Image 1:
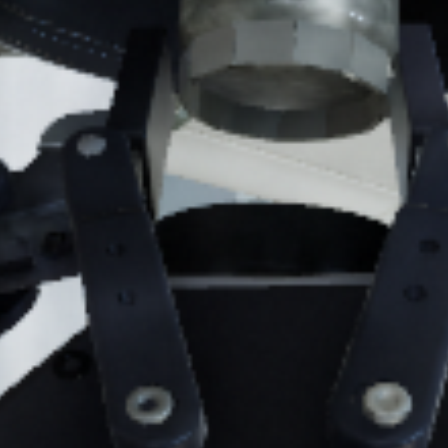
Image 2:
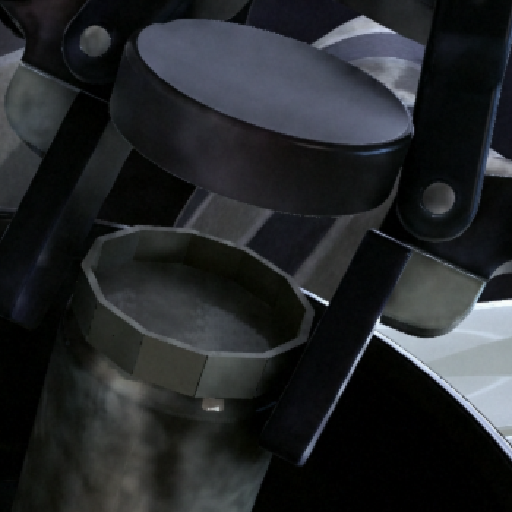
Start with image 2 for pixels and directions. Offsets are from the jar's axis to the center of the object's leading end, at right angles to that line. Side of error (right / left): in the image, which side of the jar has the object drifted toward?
Right
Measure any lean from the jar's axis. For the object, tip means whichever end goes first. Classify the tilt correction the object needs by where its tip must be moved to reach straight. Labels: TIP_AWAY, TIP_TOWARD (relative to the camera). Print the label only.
TIP_AWAY
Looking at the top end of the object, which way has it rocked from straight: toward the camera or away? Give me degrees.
Away from the camera, 2.0°
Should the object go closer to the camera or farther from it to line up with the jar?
Closer
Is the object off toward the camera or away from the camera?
away from the camera
